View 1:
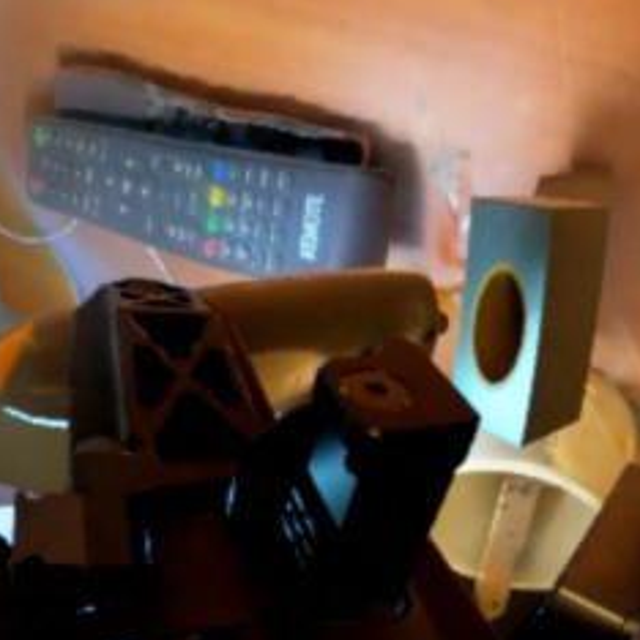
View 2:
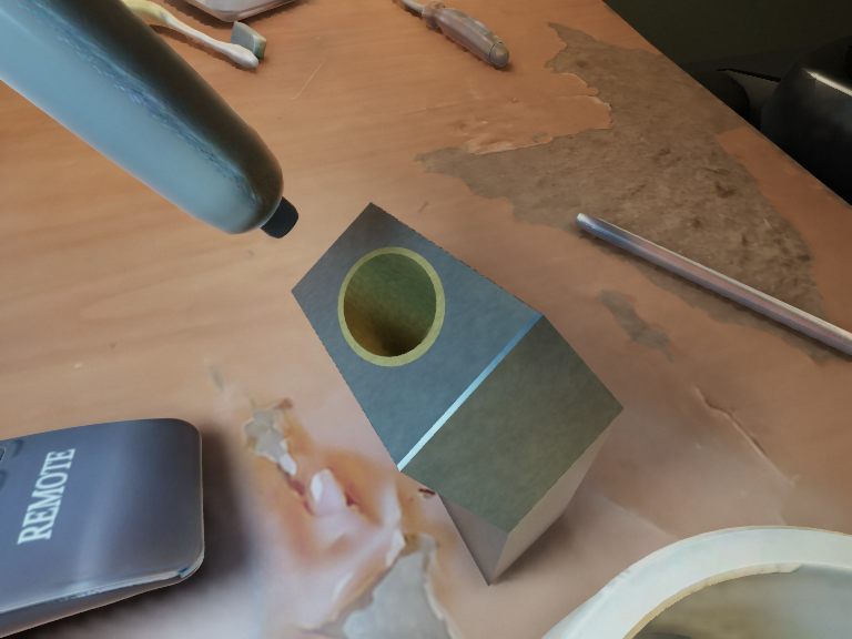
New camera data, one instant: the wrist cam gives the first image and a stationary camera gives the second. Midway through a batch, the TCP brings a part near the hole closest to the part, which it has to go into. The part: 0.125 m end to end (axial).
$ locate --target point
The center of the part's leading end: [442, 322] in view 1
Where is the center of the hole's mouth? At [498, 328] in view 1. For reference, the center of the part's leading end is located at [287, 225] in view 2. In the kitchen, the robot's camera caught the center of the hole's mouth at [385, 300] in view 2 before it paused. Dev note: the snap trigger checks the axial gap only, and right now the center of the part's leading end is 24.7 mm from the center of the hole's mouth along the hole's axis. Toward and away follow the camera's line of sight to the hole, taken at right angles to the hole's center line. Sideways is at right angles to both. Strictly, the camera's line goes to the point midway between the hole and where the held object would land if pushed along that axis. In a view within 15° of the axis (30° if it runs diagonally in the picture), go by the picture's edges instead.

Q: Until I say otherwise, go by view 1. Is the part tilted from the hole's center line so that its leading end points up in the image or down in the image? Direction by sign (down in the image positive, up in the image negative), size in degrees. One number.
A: 0
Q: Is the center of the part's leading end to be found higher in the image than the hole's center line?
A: yes
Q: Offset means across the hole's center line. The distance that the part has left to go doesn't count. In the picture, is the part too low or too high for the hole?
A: It's too high in the picture.
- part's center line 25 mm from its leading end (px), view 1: [375, 333]
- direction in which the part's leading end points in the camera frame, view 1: [0.86, 0.02, 0.51]
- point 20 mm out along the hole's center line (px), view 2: [318, 242]
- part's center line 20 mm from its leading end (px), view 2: [198, 151]
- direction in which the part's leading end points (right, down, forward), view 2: [0.61, 0.53, 0.59]
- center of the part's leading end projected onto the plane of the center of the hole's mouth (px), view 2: [371, 296]
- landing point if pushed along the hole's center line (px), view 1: [496, 311]
